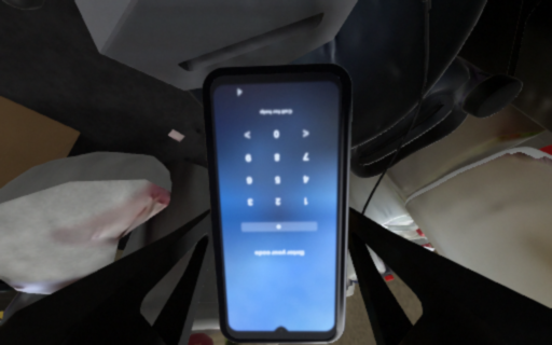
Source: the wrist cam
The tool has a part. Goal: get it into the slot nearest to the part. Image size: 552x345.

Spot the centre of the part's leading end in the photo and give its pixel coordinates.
(275, 67)
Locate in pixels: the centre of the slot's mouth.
(250, 44)
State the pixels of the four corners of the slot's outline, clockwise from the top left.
(176, 64), (325, 11), (318, 27), (188, 72)
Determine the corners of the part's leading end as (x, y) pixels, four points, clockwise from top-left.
(212, 65), (339, 60), (334, 69), (218, 73)
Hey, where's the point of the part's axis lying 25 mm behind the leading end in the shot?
(276, 114)
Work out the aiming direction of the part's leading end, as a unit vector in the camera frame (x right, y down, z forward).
[-0.03, -0.99, -0.13]
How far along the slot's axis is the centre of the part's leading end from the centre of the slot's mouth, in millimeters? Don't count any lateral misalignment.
18.6 mm
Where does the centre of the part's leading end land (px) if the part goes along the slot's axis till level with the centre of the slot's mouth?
(265, 30)
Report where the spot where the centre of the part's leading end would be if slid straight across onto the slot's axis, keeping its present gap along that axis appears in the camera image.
(260, 78)
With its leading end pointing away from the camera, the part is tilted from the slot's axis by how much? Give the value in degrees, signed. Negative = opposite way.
+6
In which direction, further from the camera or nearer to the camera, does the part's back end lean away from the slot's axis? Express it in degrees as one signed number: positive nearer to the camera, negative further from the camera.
+6
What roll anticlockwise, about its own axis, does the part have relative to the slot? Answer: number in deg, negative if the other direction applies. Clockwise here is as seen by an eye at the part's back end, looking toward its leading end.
+1
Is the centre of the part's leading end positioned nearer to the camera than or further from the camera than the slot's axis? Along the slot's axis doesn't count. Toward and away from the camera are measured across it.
Nearer
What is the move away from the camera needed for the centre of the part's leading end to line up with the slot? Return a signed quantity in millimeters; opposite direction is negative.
+9.3
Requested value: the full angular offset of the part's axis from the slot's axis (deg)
17
